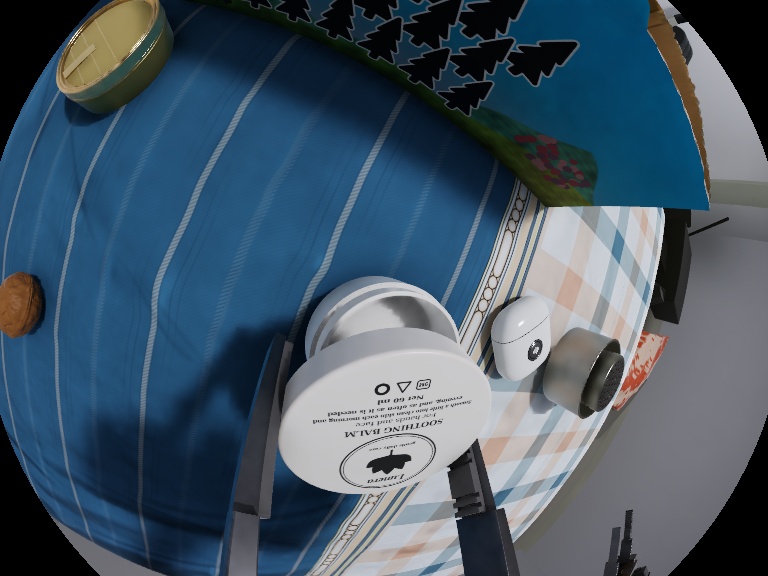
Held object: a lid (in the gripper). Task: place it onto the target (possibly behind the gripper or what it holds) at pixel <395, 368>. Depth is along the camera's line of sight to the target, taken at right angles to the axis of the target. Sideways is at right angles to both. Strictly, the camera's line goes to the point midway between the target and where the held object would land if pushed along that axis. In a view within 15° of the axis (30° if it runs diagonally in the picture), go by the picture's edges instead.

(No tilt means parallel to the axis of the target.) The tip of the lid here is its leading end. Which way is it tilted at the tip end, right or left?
right

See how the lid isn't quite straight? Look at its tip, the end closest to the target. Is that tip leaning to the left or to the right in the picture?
Right

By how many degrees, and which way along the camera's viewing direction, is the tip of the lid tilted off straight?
6.9° toward the camera

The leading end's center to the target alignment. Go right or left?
Right

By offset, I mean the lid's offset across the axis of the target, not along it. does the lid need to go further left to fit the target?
no

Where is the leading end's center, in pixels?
(383, 415)

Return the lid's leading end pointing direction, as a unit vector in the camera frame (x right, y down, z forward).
[-0.25, -0.35, 0.90]

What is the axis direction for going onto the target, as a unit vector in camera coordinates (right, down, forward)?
[-0.34, -0.16, 0.93]

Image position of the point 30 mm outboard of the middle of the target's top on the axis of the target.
(430, 405)

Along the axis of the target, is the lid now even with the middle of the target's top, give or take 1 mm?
No

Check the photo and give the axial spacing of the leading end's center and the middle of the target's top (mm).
22.1 mm

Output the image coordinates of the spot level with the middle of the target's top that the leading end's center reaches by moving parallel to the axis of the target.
(365, 385)
